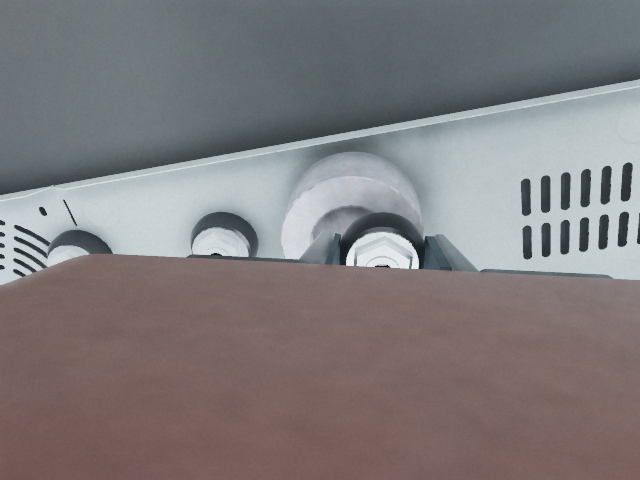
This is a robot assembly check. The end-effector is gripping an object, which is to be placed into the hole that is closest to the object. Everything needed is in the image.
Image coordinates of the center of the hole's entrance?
(351, 243)

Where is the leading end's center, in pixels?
(382, 251)

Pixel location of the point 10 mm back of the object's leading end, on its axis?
(382, 265)

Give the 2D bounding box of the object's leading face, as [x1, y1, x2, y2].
[339, 212, 425, 287]

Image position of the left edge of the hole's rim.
(309, 243)

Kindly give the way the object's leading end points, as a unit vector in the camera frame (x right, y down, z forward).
[0.10, -0.45, 0.89]

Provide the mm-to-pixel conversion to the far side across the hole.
2.3

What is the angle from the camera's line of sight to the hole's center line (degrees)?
30

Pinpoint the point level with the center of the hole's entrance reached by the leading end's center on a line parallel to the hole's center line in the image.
(381, 231)

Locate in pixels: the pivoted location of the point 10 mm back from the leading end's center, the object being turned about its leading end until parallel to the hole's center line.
(382, 266)

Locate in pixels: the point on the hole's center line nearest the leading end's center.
(350, 263)

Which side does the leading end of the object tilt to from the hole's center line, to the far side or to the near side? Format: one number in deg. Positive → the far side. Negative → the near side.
+3

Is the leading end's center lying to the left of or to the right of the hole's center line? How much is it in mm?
10.9 mm right

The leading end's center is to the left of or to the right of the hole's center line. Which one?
right

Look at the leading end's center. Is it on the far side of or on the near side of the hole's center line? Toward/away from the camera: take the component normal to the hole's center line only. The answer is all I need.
near side

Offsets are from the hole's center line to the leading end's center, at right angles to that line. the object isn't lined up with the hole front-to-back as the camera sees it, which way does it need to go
back, away from the camera
